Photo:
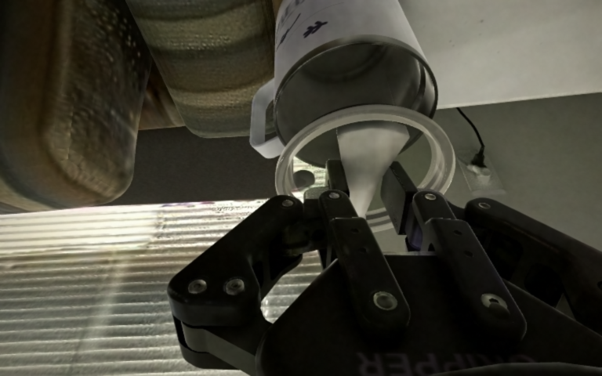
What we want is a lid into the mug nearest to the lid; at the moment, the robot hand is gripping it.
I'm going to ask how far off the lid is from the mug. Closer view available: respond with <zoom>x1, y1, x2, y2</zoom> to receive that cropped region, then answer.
<zoom>220, 0, 490, 270</zoom>
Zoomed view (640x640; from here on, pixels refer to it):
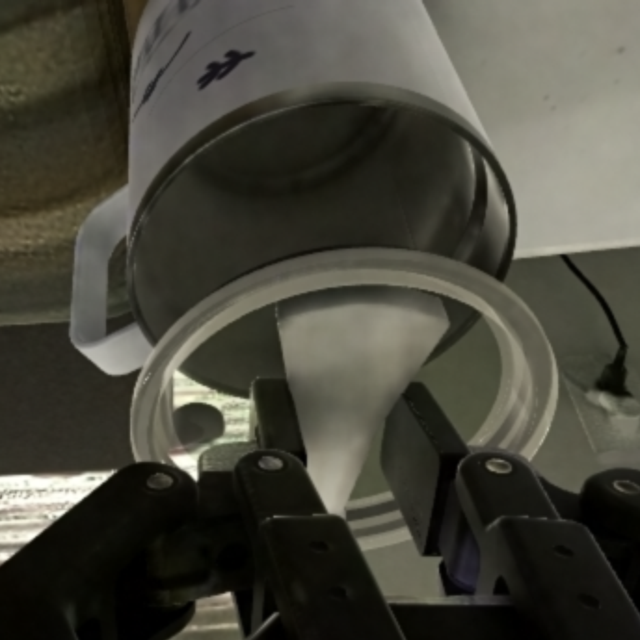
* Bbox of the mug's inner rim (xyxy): [132, 105, 508, 400]
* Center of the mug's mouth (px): (317, 281)
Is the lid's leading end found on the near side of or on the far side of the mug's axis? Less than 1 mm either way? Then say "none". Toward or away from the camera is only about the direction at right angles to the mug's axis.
Far side
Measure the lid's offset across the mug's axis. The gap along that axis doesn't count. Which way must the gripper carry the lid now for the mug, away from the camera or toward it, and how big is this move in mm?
Toward the camera, 13.7 mm.
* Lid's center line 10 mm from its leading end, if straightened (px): (338, 438)
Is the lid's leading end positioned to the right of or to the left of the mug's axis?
Left
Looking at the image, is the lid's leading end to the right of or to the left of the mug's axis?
Left
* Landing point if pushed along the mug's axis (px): (317, 324)
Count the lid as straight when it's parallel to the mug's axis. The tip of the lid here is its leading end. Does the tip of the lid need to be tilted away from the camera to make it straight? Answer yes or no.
no
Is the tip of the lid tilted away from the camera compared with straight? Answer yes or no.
yes
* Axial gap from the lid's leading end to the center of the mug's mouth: 25.2 mm
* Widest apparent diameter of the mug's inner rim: 383 px
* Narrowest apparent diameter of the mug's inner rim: 284 px
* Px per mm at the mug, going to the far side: 3.2
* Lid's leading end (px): (331, 403)
